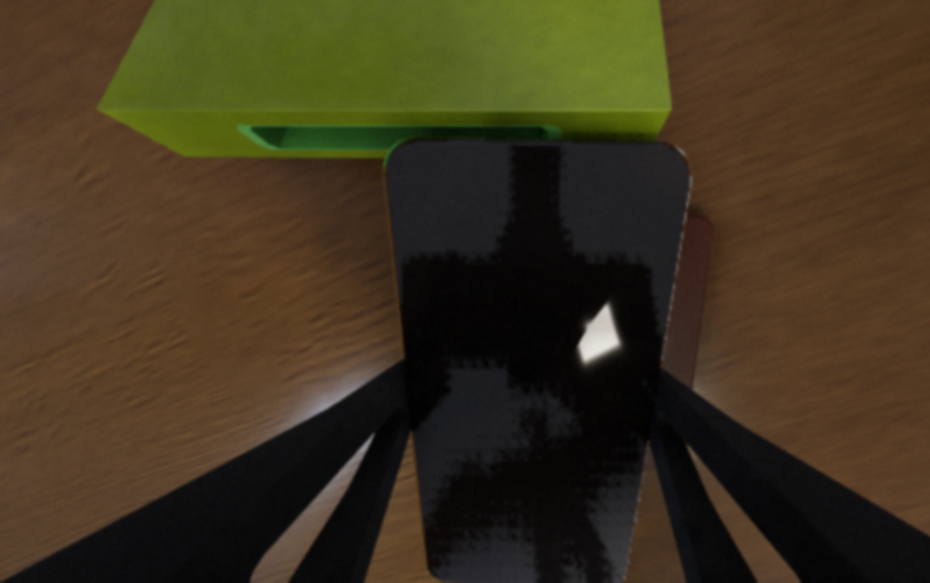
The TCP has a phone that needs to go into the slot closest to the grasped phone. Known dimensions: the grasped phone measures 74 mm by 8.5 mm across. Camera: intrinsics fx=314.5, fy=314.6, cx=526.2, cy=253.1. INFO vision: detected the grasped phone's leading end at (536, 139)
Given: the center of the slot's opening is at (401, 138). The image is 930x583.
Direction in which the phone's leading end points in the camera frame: [0.02, -0.96, -0.29]
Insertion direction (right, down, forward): [0.04, -0.96, 0.29]
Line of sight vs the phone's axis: 87 degrees
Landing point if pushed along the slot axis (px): (536, 133)
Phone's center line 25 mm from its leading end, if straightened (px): (533, 237)
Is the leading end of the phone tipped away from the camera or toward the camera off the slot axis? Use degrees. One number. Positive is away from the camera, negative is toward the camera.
-33
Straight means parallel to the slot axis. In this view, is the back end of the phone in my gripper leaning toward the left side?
No
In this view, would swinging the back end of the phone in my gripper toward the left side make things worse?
No
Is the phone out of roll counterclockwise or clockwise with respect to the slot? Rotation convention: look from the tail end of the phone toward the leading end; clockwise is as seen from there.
Clockwise
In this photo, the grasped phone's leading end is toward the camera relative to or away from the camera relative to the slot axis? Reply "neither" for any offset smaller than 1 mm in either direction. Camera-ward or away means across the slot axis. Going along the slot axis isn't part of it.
Toward
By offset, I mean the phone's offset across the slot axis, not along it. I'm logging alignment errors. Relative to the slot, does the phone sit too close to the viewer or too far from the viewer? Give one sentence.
It sits too close to the viewer.
